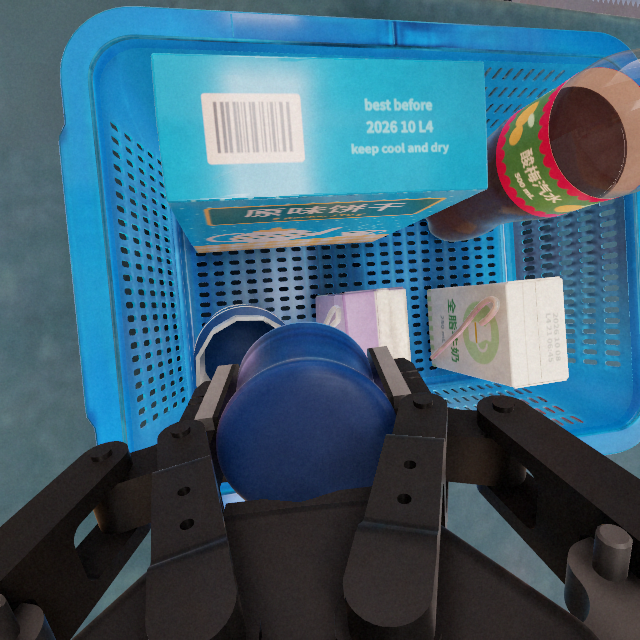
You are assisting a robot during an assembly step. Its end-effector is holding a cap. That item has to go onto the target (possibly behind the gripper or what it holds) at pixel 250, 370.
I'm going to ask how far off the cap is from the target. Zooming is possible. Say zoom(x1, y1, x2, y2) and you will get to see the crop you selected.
zoom(140, 210, 440, 510)
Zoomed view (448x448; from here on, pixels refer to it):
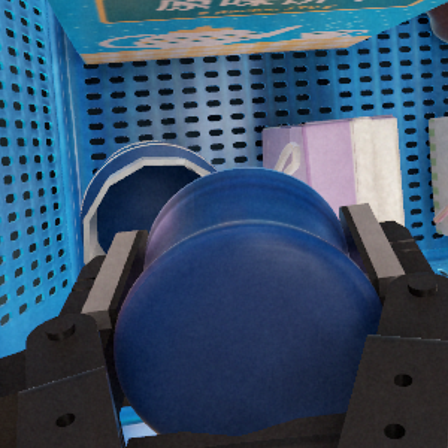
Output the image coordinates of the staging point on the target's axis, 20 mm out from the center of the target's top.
(170, 252)
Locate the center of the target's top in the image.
(165, 239)
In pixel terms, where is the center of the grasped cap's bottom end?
(247, 262)
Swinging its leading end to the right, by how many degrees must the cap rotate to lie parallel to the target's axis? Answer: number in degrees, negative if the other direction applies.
-8
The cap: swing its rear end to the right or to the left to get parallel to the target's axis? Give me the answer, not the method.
right
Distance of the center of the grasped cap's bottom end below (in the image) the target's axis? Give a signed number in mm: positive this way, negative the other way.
3.7
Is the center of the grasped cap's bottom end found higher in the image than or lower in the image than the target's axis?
lower
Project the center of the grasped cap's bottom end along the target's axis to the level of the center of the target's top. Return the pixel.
(236, 251)
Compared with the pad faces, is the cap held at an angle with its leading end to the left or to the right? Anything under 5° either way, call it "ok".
ok
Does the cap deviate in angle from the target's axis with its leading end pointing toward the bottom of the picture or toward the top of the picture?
up
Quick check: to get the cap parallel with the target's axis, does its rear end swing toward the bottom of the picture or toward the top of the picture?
up
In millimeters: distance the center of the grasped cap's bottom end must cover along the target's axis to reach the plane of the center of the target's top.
Unclear when looking along the axis: probably 12 to 30 mm. A side view would help.
